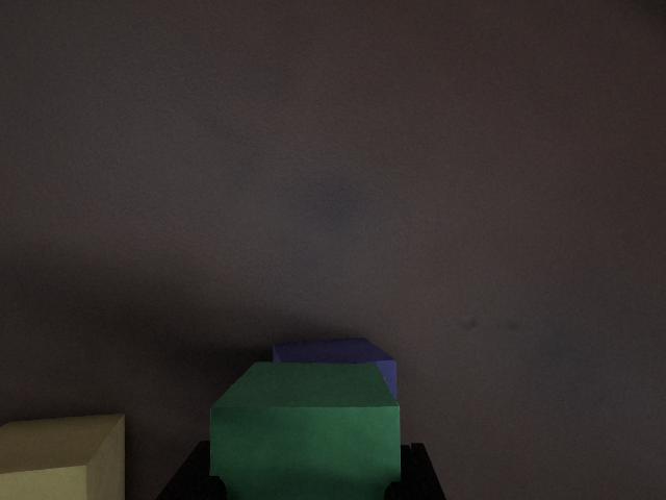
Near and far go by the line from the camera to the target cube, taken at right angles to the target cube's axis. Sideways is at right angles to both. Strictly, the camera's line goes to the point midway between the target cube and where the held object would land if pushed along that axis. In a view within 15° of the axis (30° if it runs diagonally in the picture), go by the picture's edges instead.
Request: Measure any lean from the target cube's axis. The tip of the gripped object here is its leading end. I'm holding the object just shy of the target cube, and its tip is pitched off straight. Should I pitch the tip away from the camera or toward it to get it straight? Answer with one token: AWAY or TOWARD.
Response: TOWARD
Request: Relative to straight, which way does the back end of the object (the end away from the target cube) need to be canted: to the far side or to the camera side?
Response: Far side
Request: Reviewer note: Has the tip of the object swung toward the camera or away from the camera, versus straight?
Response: The tip has swung 7.7° away from the camera.
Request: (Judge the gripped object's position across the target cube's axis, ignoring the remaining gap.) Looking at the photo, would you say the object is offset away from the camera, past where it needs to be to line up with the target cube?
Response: No
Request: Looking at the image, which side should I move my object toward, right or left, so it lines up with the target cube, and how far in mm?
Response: Right, 12 mm
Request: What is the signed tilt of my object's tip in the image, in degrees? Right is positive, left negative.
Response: 11.2°
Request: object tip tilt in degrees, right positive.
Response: 11.2
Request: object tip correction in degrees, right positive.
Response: -11.2
